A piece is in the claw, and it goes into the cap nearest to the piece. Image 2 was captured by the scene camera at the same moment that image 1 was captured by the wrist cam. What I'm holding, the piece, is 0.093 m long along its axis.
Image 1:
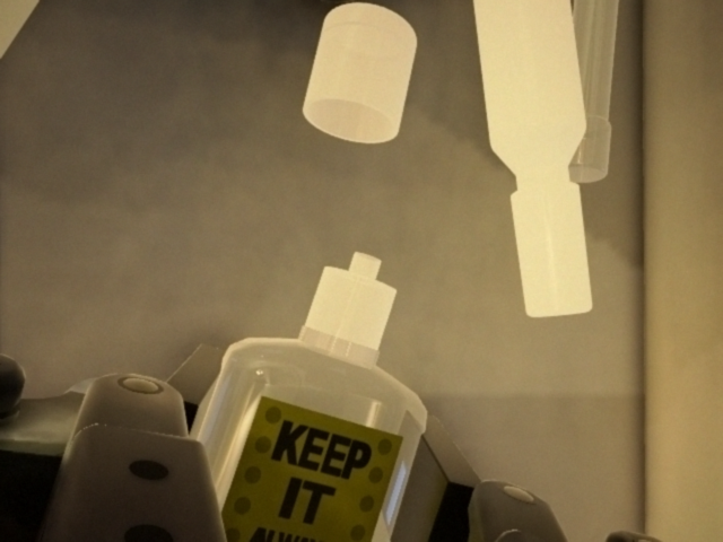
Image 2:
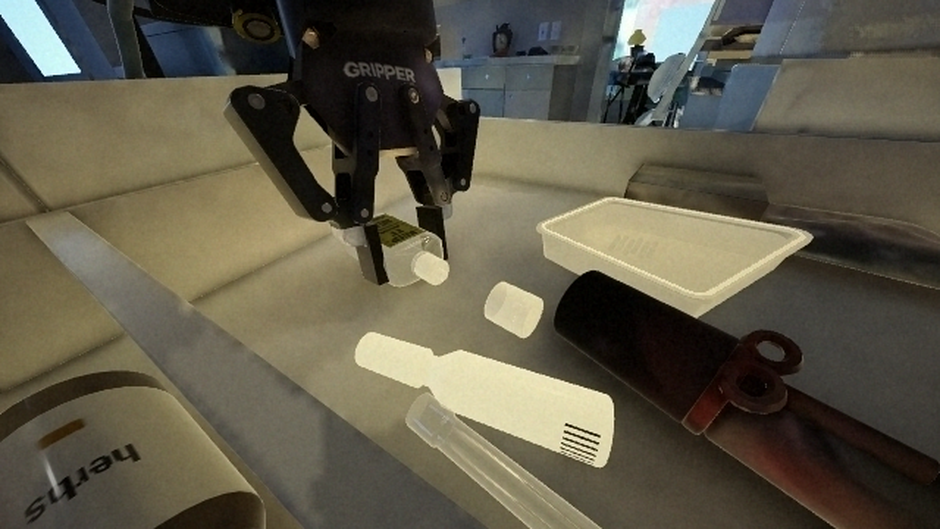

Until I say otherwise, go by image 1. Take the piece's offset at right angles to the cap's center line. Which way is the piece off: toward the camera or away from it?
Toward the camera, 6 mm.
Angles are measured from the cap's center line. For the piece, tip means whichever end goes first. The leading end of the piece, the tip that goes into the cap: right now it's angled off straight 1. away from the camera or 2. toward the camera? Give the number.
2
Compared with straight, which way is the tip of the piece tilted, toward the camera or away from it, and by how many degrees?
Toward the camera, 2°
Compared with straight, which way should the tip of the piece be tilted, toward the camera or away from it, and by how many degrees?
Away from the camera, 2°
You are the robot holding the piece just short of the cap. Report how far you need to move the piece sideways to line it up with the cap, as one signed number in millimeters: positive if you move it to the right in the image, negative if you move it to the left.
-10 mm
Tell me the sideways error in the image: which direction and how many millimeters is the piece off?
Right, 10 mm
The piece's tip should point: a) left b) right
a
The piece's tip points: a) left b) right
b
